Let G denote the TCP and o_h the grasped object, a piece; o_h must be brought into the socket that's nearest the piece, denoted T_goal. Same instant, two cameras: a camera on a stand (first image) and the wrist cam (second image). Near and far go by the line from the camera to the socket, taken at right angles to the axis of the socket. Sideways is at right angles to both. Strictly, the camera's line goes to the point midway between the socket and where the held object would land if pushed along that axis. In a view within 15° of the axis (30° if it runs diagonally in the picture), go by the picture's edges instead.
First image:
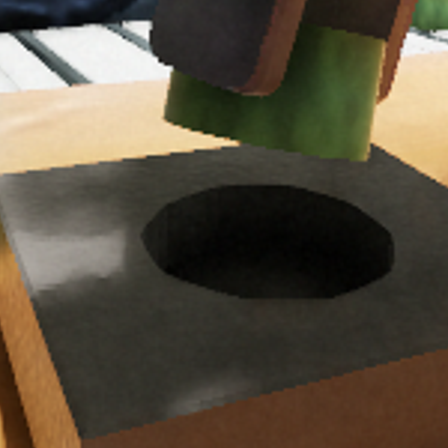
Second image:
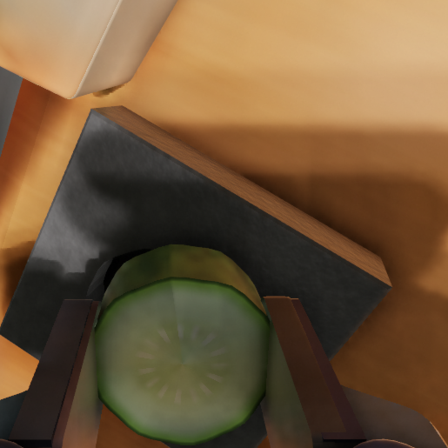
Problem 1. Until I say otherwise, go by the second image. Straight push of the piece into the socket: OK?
Not yet. Swing the piece's back end 13 deg to the left and 9 deg further from the camera, pivoting on its leading end. Shift the piece 5 mm to the left and 12 mm further from the camera. Then guide it straight in.
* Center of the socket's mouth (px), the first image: (268, 234)
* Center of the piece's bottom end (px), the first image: (265, 137)
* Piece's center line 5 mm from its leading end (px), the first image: (270, 108)
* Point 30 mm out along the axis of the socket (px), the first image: (275, 52)
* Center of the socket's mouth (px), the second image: (156, 320)
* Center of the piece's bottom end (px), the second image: (180, 317)
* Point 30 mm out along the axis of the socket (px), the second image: (111, 387)
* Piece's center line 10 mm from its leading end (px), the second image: (181, 339)
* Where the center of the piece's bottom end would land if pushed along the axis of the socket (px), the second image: (192, 296)
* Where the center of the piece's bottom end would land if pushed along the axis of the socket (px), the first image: (263, 201)
